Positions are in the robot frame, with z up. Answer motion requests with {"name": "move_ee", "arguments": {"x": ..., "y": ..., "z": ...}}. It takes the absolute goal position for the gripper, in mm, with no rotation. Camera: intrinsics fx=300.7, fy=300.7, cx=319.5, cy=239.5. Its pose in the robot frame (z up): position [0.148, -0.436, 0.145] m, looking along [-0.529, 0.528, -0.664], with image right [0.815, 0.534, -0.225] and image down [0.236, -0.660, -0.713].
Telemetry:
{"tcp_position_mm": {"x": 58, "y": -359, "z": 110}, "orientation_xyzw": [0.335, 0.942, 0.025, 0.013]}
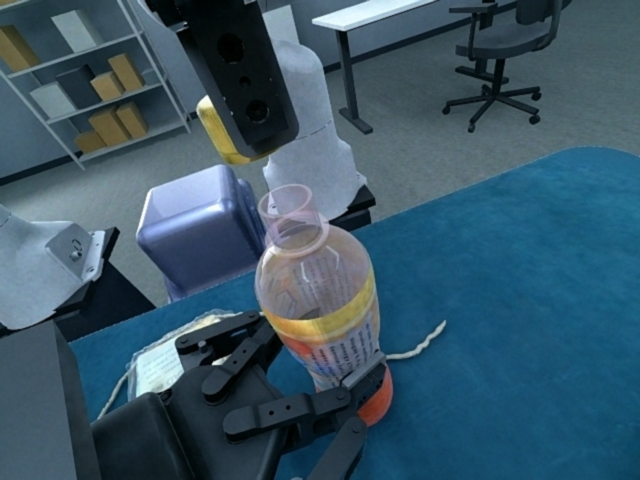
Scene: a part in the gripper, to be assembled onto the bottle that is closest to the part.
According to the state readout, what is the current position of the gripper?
{"x": 58, "y": -359, "z": 110}
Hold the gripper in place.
{"name": "move_ee", "arguments": {"x": 58, "y": -359, "z": 110}}
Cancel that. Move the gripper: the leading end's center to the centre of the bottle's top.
{"name": "move_ee", "arguments": {"x": 62, "y": -360, "z": 83}}
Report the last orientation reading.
[0.335, 0.942, 0.025, 0.013]
